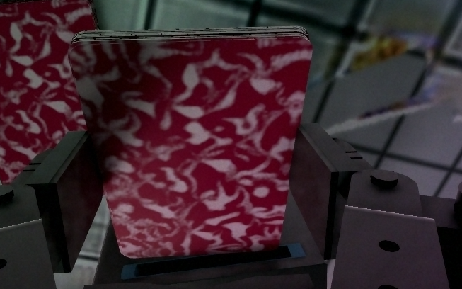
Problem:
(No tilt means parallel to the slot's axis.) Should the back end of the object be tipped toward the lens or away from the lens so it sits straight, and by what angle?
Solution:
Away from the lens, 13.7°
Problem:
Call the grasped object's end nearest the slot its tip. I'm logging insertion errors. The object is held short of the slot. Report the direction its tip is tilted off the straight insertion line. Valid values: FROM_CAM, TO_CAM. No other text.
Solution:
FROM_CAM
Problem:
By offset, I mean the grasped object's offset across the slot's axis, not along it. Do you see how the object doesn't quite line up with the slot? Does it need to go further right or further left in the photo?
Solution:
It needs to go further right.
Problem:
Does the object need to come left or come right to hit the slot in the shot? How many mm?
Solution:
Right, 3.8 mm
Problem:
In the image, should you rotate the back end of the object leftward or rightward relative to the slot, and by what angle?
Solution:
Leftward, 5.0°
